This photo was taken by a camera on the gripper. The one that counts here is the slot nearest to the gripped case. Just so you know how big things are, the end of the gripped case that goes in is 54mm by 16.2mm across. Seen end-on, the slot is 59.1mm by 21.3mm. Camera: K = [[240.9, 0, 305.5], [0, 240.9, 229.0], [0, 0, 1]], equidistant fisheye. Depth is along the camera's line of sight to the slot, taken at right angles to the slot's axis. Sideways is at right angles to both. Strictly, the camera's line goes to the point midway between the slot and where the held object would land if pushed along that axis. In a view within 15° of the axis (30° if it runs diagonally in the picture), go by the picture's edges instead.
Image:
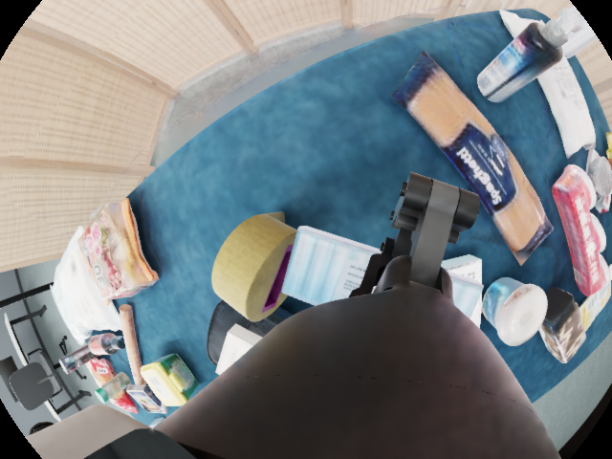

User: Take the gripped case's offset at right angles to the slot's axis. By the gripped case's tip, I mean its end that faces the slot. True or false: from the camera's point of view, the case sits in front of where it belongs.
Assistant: True
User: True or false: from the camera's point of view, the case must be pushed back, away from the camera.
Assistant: True
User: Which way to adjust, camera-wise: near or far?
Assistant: Far.
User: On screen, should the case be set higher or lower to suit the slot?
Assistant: lower
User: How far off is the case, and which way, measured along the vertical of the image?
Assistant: 19.8 mm toward the top
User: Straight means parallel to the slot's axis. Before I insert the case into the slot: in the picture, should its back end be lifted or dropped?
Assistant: Dropped
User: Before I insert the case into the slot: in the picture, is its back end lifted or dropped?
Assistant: Lifted
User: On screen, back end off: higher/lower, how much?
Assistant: Higher, 9.0°
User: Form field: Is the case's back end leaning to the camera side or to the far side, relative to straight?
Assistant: The back end leans 3.5° to the far side.
